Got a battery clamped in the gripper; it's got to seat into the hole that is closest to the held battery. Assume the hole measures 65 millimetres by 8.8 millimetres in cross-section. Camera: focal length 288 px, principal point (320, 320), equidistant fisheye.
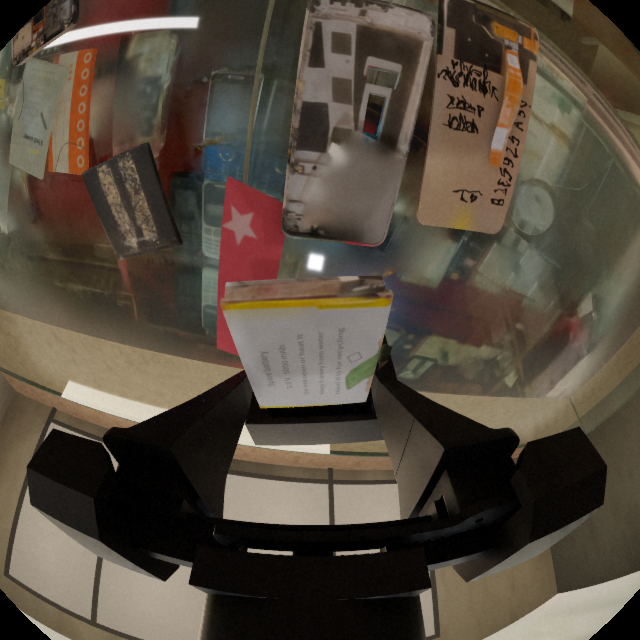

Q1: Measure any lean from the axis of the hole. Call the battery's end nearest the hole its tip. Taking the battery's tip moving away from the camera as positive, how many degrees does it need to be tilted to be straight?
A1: -5°
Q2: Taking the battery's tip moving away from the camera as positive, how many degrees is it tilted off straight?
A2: 5°
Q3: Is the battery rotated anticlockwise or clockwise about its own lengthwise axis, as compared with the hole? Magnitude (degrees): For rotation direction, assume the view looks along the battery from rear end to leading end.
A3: 1° anticlockwise
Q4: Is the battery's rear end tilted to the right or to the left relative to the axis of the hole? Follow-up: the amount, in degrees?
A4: 0°
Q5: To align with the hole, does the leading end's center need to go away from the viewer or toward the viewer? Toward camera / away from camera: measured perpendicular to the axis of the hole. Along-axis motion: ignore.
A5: Away
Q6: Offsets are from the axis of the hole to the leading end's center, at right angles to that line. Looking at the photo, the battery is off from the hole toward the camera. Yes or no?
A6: Yes
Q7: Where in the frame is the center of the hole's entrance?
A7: (320, 409)
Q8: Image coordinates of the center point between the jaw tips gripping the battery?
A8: (314, 376)
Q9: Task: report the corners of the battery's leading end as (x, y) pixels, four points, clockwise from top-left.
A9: (261, 402), (363, 396), (364, 403), (261, 409)
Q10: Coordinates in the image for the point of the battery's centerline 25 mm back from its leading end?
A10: (311, 381)
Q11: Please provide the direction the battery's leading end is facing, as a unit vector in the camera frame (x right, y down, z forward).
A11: [0.01, 0.68, 0.74]
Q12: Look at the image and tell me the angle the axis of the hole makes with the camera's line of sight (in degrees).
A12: 29
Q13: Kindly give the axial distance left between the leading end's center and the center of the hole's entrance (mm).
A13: 13.4
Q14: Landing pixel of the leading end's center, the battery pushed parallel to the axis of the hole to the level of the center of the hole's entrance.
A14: (313, 414)
